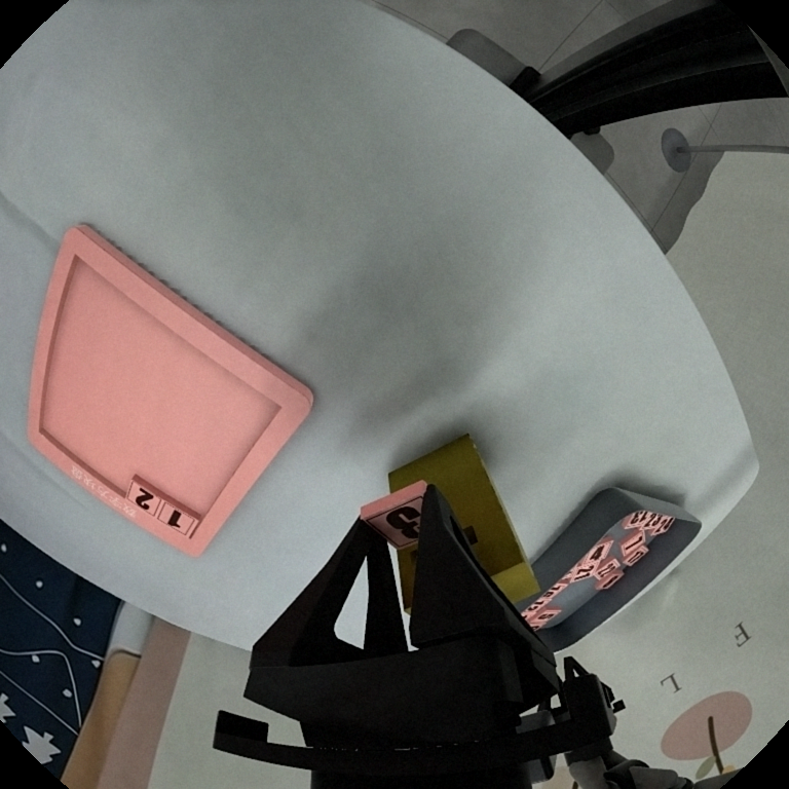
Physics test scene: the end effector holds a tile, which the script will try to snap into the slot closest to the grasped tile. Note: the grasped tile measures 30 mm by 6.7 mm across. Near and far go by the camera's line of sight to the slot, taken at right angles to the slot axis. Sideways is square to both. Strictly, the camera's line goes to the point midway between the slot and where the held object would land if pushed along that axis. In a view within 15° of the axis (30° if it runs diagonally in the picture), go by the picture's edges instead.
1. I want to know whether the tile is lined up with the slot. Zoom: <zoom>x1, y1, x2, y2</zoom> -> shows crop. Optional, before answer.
<zoom>380, 440, 520, 580</zoom>
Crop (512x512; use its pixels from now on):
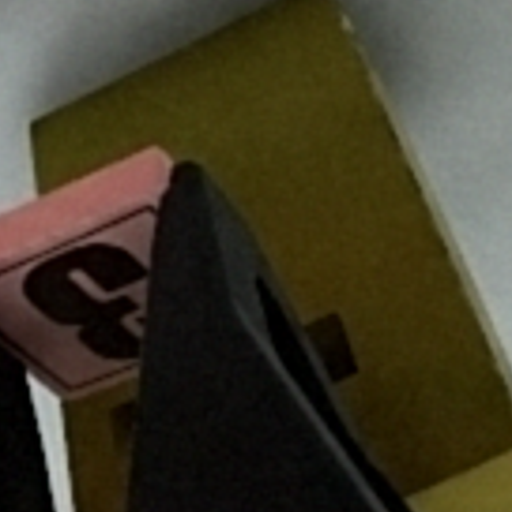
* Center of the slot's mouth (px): (228, 393)
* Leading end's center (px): (167, 341)
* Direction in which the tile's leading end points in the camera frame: [0.52, 0.69, 0.50]
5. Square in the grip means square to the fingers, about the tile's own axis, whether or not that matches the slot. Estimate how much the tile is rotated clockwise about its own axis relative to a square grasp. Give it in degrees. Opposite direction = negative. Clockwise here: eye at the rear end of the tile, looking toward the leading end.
-1
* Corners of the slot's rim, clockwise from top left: (108, 409), (337, 310), (358, 373), (118, 473)
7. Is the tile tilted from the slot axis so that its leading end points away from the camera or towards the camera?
Away
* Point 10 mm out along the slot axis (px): (196, 356)
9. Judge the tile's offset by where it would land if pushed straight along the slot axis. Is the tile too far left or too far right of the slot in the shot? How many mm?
Left, 1.5 mm
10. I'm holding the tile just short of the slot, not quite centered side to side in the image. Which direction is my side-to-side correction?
Rightward.
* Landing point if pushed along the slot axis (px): (219, 400)
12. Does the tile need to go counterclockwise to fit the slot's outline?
Yes
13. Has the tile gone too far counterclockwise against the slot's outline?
No
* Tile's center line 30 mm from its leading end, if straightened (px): (46, 200)
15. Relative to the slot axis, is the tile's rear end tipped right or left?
Left
